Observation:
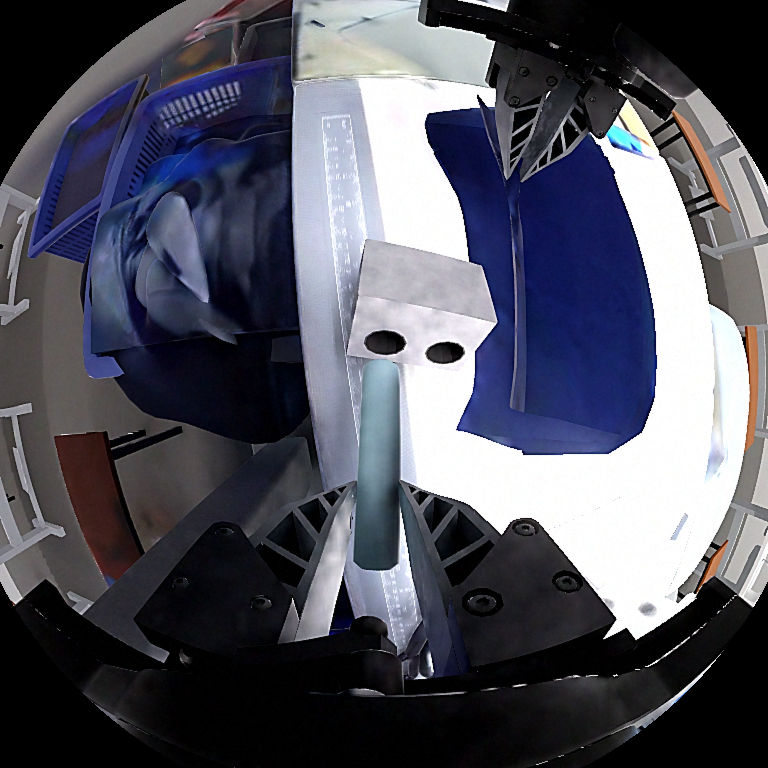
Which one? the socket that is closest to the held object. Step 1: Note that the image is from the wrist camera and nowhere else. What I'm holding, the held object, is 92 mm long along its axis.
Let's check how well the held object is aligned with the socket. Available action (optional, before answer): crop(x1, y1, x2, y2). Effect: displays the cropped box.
crop(300, 310, 490, 500)
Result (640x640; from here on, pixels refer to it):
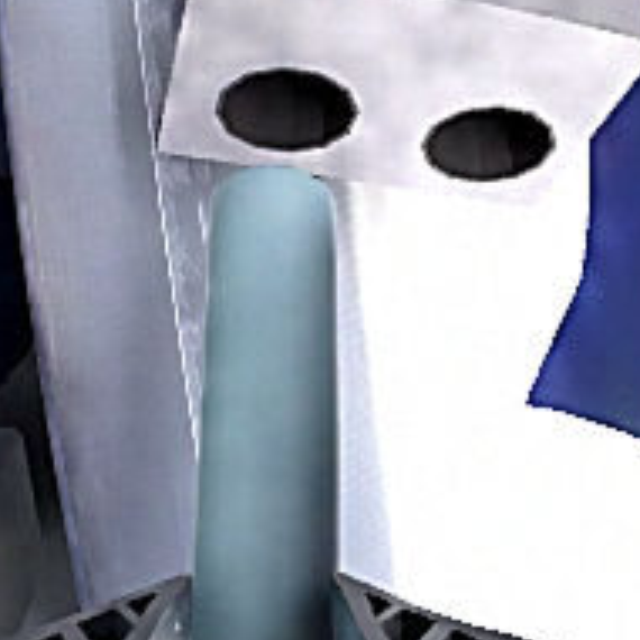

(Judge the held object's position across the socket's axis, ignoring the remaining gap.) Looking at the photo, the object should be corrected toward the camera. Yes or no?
Yes

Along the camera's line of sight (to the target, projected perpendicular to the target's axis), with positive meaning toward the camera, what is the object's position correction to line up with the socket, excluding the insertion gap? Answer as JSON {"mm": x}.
{"mm": 1.6}
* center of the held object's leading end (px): [273, 186]
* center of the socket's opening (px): [286, 112]
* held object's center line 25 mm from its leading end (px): [269, 344]
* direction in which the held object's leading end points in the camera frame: [0.02, -0.87, 0.50]
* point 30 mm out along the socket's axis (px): [279, 291]
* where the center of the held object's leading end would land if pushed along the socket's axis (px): [276, 118]
